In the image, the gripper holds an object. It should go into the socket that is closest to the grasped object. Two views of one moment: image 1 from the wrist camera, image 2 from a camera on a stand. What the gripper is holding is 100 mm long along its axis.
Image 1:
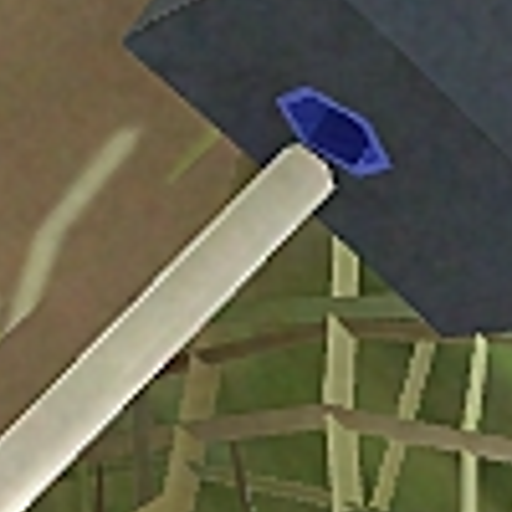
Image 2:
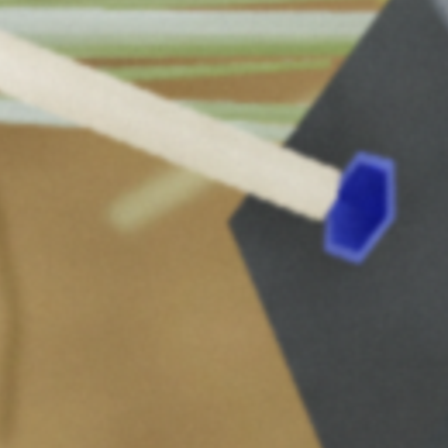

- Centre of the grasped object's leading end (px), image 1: (310, 167)
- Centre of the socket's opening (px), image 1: (333, 132)
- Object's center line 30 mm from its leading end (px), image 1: (39, 445)
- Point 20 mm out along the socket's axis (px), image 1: (195, 337)
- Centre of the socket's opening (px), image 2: (359, 206)
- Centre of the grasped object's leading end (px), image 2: (325, 194)
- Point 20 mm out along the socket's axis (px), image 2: (156, 125)
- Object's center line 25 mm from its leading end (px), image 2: (46, 80)
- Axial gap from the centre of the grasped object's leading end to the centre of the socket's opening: 3.5 mm
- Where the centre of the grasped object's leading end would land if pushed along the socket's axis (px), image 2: (358, 208)
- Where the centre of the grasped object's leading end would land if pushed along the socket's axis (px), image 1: (333, 133)
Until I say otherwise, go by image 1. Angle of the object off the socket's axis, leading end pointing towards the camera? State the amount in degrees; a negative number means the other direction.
+1
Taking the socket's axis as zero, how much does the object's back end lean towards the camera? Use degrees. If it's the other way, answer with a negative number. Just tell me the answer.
-1
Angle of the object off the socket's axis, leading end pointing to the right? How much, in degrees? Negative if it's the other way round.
+9
